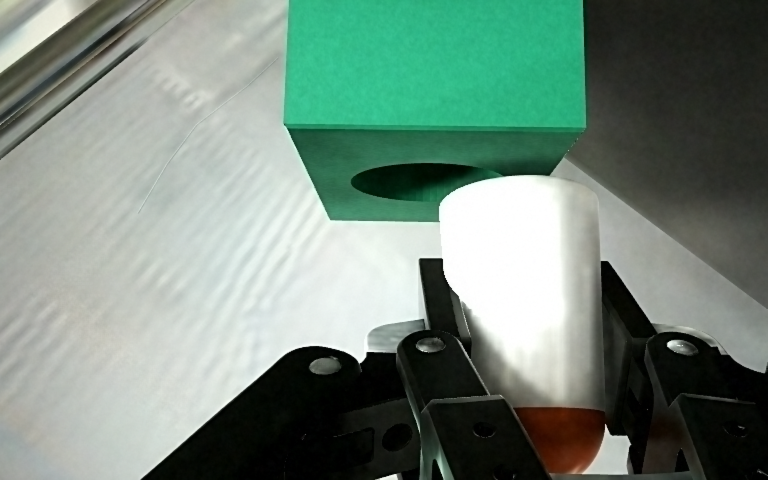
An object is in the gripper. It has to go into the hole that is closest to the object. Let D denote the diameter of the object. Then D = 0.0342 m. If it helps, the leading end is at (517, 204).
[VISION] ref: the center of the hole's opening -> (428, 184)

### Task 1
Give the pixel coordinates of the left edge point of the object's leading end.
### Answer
(439, 207)

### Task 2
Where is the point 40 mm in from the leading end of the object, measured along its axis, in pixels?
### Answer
(527, 388)

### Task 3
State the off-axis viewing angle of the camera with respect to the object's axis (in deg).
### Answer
69°

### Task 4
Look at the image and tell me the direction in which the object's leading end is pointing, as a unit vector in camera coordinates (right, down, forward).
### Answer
[0.00, -0.95, 0.31]

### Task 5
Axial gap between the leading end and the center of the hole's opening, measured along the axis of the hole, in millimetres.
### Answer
4.9 mm

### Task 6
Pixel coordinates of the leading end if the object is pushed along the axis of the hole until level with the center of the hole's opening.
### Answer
(517, 182)

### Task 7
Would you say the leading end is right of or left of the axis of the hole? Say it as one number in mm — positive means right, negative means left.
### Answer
19.5

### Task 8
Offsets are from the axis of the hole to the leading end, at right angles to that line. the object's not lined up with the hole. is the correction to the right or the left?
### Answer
to the left

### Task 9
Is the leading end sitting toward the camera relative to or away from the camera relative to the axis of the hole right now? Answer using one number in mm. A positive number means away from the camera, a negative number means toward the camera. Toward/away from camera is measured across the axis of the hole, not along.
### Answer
-1.2

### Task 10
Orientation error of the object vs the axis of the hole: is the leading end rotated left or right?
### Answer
left

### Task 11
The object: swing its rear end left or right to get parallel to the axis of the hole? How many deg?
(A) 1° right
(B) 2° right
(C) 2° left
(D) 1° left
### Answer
C

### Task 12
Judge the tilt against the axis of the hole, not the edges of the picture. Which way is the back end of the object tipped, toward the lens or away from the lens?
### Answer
Toward the lens
